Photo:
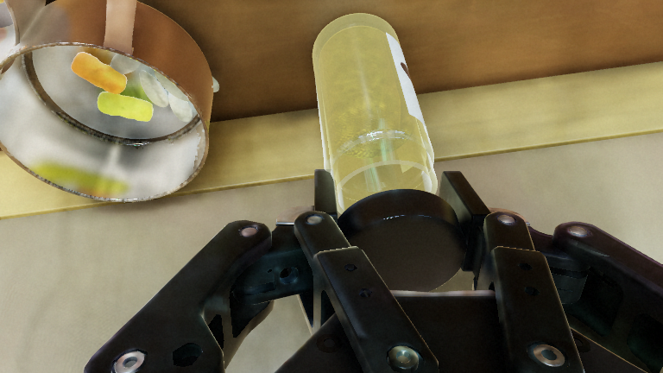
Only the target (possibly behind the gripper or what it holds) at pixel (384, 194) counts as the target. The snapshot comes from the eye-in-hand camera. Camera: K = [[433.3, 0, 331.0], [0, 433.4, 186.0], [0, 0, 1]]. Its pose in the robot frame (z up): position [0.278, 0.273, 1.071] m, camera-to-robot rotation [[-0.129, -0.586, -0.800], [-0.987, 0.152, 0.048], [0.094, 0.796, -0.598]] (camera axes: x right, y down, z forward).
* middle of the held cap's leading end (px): (394, 235)
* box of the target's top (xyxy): [332, 160, 437, 222]
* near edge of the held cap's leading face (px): (384, 190)
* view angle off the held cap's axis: 50°
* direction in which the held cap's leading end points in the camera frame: [-0.06, -0.67, 0.74]
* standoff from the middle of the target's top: 1.56 cm
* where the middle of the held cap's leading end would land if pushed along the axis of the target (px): (386, 198)
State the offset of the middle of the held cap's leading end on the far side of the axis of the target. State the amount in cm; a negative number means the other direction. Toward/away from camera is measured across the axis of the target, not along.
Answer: 0.29
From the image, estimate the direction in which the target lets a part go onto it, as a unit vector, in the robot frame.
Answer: [0.00, 0.00, -1.00]
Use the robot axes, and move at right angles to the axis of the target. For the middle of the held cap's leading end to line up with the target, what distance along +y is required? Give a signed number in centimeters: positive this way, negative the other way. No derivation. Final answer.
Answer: 0.06
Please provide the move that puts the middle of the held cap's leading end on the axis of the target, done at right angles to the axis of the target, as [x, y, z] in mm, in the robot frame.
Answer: [2.8, 0.6, 0.0]
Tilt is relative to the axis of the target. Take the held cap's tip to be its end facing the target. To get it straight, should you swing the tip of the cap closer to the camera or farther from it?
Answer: closer
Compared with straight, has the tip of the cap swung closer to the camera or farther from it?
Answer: farther
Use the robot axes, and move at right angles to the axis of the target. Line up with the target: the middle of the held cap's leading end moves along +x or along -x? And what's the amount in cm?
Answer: +x, 0.28 cm
